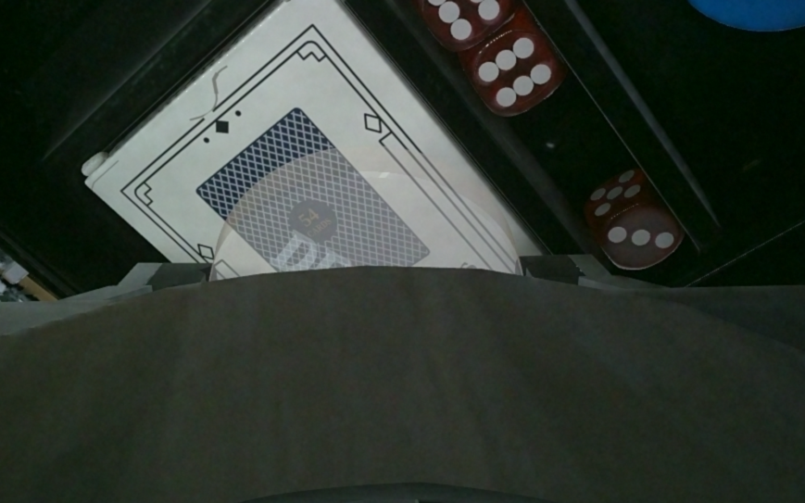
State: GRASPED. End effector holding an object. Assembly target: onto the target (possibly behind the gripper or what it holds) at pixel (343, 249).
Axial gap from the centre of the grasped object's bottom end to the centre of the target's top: 5.9 mm
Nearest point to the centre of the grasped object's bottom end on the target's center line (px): (340, 264)
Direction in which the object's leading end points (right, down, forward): [-0.04, -0.64, 0.77]

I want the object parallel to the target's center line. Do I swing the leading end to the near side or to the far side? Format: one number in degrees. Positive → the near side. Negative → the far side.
-4

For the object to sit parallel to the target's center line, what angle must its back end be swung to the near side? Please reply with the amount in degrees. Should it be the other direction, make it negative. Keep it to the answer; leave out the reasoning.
4
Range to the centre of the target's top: 16.7 cm
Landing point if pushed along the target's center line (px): (369, 261)

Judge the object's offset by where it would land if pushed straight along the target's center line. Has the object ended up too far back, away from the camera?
Yes

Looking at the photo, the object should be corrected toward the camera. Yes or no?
Yes
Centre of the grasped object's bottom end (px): (366, 277)

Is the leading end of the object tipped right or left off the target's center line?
Left

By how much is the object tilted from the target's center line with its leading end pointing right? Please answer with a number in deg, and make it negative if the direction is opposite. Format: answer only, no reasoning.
-7
